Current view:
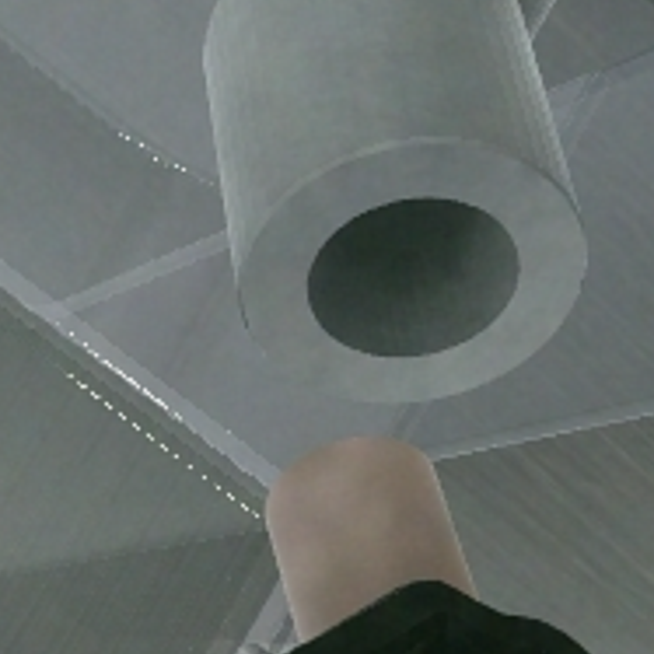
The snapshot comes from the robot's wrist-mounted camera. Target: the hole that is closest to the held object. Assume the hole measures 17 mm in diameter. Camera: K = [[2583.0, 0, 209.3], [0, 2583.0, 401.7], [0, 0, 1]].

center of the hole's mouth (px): (413, 280)
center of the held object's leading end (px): (350, 496)
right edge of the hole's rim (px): (519, 258)
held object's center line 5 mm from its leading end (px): (367, 550)
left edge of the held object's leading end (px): (265, 519)
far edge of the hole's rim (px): (427, 355)
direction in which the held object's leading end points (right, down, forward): [-0.19, -0.72, 0.67]
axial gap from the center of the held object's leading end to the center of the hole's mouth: 28.6 mm
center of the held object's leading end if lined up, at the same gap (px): (471, 546)
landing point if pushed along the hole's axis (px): (302, 228)
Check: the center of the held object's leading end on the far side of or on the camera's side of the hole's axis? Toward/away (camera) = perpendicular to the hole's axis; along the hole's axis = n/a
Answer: camera's side
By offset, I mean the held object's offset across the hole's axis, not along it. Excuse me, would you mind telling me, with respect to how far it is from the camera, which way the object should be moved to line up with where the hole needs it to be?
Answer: Farther from the camera
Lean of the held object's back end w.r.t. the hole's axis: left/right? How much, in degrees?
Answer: 6 degrees right
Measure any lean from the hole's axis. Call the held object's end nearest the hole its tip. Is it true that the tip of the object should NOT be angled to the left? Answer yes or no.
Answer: yes
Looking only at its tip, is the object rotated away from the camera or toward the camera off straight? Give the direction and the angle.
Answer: Toward the camera, 3°
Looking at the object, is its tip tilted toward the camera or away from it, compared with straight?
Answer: toward
